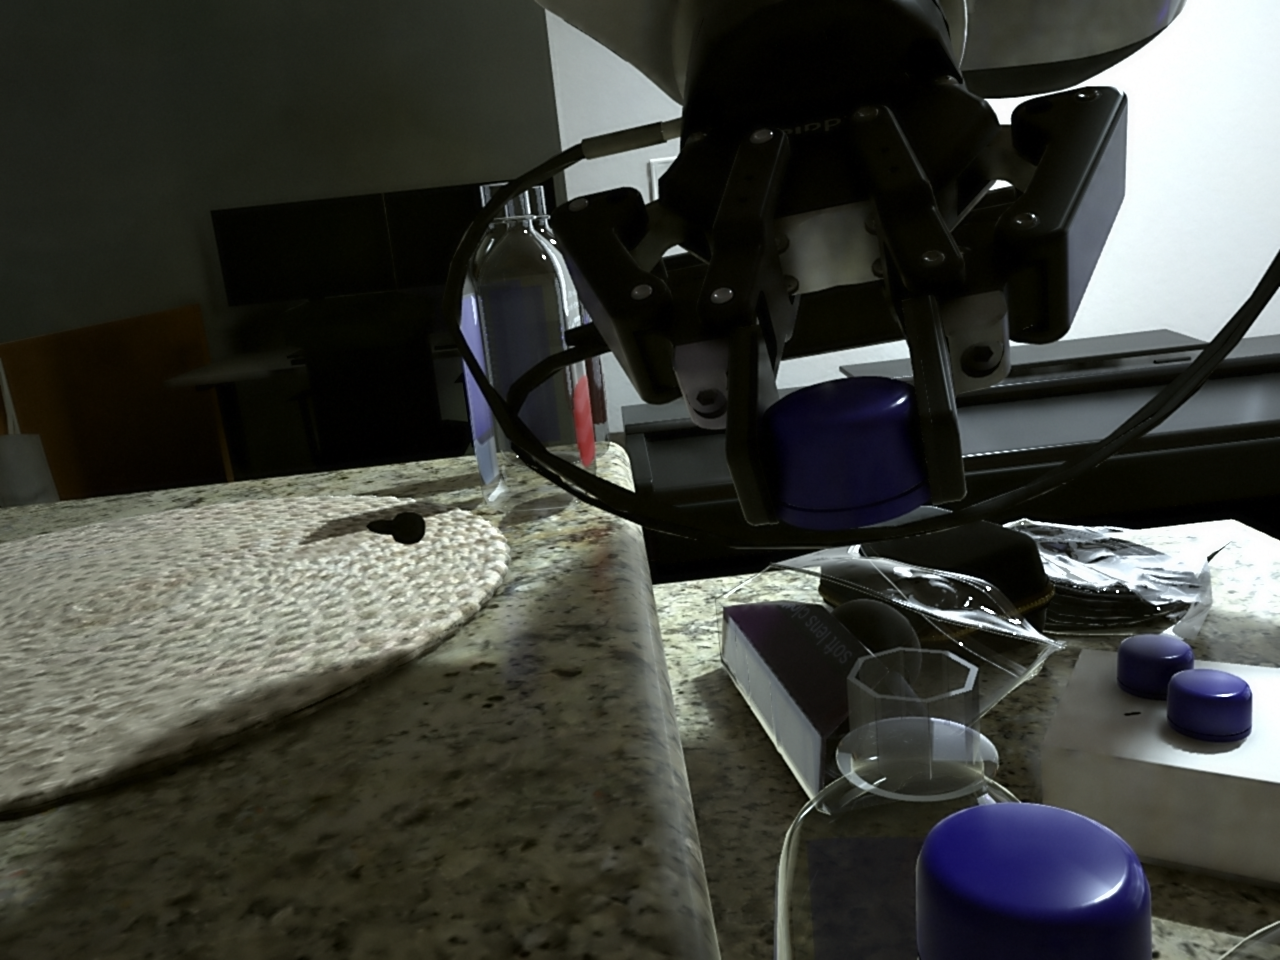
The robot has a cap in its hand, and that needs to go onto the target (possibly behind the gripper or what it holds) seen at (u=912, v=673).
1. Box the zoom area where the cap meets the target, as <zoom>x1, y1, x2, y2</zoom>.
<zoom>610, 320, 1170, 880</zoom>
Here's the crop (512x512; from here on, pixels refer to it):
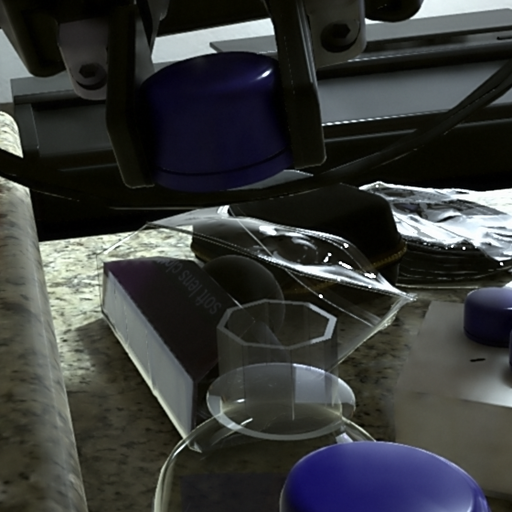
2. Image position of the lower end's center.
(223,160)
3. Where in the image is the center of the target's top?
(276,322)
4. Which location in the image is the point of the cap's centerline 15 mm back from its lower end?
(211,93)
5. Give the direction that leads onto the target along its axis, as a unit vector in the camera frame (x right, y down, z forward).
[0.10, 0.97, 0.24]
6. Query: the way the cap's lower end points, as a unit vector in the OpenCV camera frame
[0.23, 0.92, 0.33]
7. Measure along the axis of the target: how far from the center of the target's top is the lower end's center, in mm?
36.9 mm
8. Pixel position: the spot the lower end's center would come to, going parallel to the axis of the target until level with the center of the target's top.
(232,322)
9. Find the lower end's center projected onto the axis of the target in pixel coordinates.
(269,159)
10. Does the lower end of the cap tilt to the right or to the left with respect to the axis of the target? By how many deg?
6 degrees right
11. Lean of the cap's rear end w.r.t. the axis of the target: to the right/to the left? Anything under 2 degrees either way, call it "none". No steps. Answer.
left
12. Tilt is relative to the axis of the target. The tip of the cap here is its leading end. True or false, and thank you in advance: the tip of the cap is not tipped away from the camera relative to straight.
False
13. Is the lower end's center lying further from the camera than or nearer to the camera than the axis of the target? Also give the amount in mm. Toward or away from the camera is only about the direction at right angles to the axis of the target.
0.6 mm further
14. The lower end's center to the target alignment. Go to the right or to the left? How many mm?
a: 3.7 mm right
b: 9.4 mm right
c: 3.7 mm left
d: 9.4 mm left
b
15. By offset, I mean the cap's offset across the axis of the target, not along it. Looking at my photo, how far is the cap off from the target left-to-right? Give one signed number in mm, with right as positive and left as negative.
-9.4 mm
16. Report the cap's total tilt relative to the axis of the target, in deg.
9
